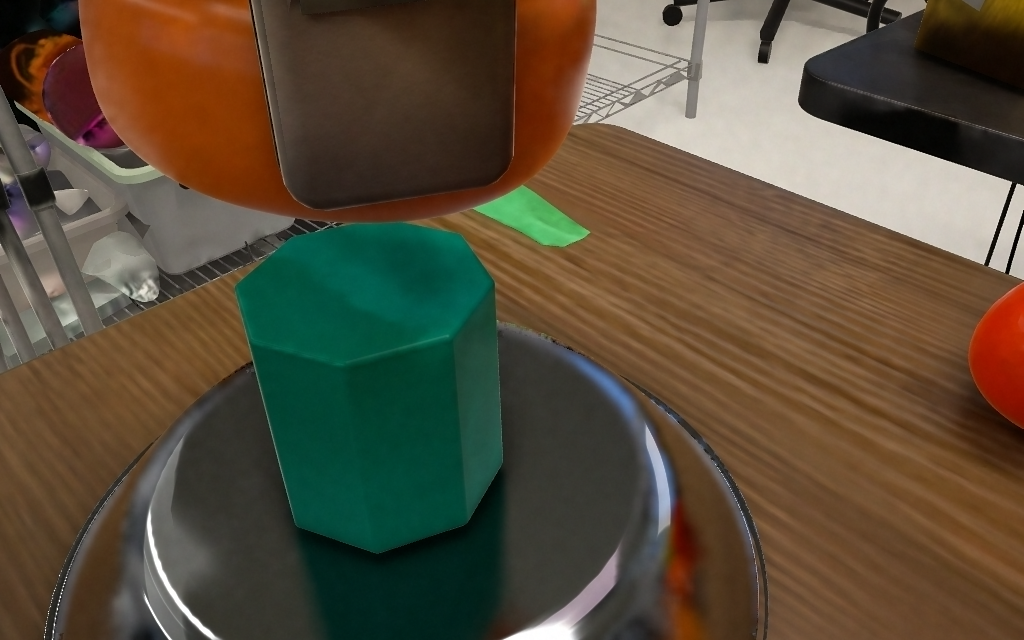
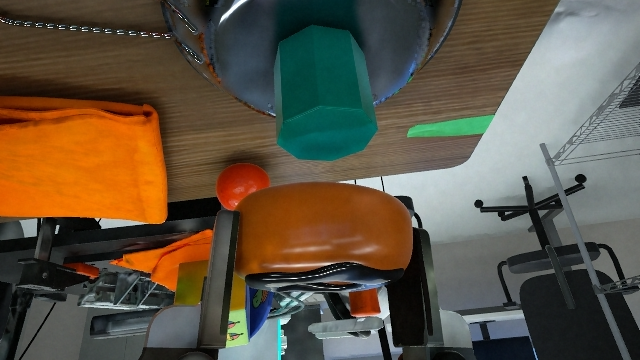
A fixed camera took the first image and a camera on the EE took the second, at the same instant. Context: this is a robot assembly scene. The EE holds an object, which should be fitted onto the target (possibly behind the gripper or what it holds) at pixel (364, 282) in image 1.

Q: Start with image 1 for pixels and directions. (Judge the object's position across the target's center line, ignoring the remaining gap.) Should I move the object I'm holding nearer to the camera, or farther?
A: I should move it farther.
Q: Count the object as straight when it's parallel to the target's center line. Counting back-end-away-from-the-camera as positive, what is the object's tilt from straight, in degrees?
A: -3.8 degrees
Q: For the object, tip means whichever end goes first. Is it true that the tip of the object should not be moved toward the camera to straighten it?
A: No
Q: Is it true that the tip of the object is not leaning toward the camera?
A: Yes
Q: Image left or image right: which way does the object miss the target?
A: Image right
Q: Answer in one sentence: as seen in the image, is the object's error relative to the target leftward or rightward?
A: Its error is rightward.
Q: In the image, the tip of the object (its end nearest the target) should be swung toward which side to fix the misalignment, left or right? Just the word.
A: right
